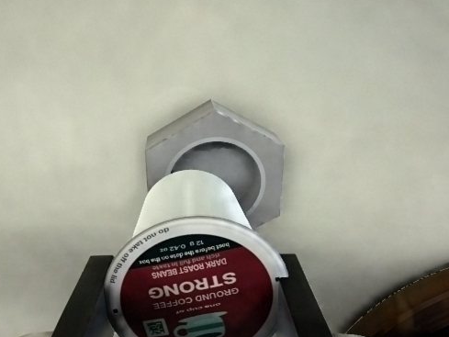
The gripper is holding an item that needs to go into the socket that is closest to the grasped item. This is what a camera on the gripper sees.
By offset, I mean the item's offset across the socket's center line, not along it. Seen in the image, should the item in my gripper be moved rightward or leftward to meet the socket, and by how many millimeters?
Rightward, 11.5 mm

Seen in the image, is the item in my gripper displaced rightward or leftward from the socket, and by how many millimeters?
Leftward, 11.5 mm

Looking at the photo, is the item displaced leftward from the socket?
Yes

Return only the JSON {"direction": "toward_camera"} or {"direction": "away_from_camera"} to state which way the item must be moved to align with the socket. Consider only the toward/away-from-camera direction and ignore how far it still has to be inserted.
{"direction": "toward_camera"}

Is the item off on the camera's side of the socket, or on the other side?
the other side

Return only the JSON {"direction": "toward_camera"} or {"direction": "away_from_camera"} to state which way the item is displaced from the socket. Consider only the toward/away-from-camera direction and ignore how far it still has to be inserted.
{"direction": "away_from_camera"}
